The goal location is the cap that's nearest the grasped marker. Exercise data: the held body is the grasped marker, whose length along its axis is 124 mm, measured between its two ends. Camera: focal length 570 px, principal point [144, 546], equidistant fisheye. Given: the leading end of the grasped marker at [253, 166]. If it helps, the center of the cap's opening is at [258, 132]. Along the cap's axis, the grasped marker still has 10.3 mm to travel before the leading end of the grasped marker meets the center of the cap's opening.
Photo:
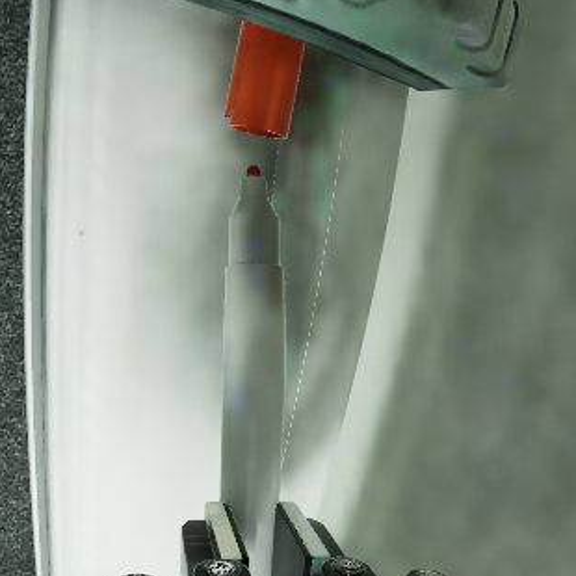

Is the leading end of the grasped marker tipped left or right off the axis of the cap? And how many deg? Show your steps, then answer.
Leading end at [253, 166]
50 mm back along its center line: [254, 339]
If it were straight, that would be at [218, 330]
The difference has a component of 35.6 px right
At about 3.55 px/mm, that's 35.6 / 3.55 = 10.0 mm
Its back end leans asin(10.0 / 50) = 12° that way, so its leading end points left
So: 12° left
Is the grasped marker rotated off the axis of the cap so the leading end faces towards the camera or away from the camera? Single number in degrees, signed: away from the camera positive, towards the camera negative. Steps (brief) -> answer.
If it were straight, the grasped marker would be seen about 86° from end-on
It's seen about 70° from end-on
Its back end leans 86 - 70 = 16° towards the camera, so its leading end points away from the camera
So: 16
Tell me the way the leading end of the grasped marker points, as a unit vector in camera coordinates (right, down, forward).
[0.00, -0.95, -0.31]
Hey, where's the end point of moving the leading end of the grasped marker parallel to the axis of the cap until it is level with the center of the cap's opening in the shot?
[260, 132]
